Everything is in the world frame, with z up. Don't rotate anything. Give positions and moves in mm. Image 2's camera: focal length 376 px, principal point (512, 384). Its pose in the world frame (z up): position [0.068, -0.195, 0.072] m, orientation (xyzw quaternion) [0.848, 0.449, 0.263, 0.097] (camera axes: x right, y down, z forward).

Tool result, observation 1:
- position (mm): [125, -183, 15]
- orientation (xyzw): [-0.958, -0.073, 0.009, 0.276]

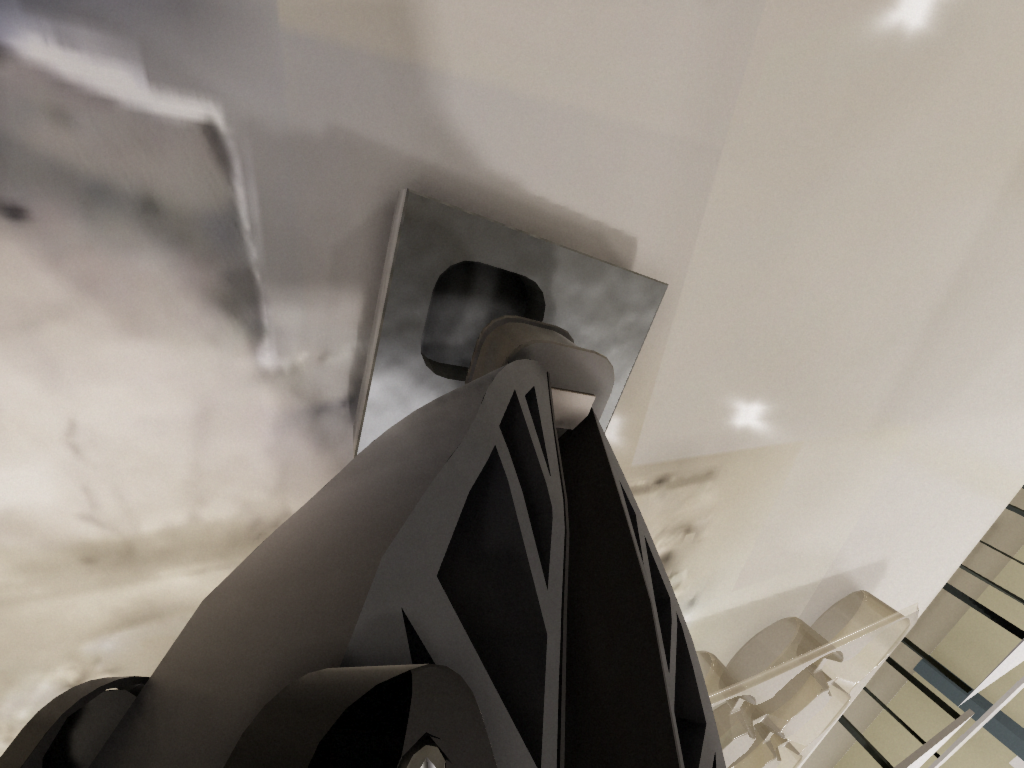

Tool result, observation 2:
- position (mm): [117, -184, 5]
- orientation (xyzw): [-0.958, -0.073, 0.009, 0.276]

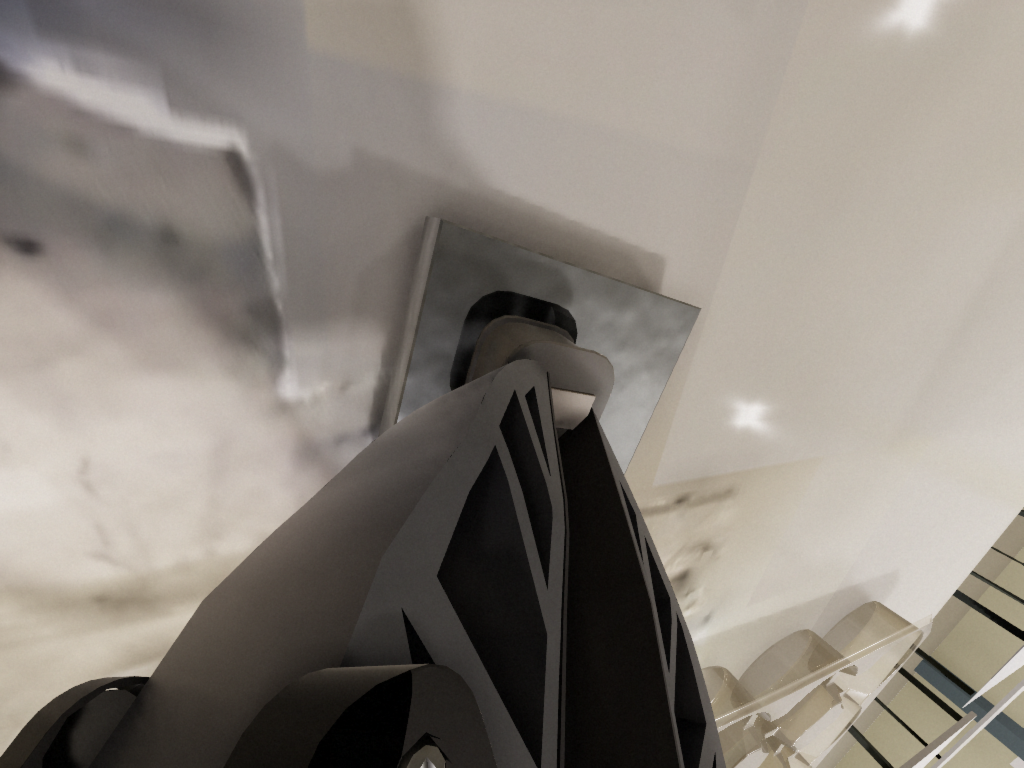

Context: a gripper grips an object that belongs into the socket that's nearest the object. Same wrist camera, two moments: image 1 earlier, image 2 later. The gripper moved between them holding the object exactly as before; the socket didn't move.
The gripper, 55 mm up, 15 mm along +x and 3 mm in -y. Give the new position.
[132, -187, 60]
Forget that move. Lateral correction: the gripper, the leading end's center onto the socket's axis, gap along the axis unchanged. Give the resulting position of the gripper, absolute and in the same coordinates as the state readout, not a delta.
[114, -183, 5]
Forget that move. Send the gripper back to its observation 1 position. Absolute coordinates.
[125, -183, 15]
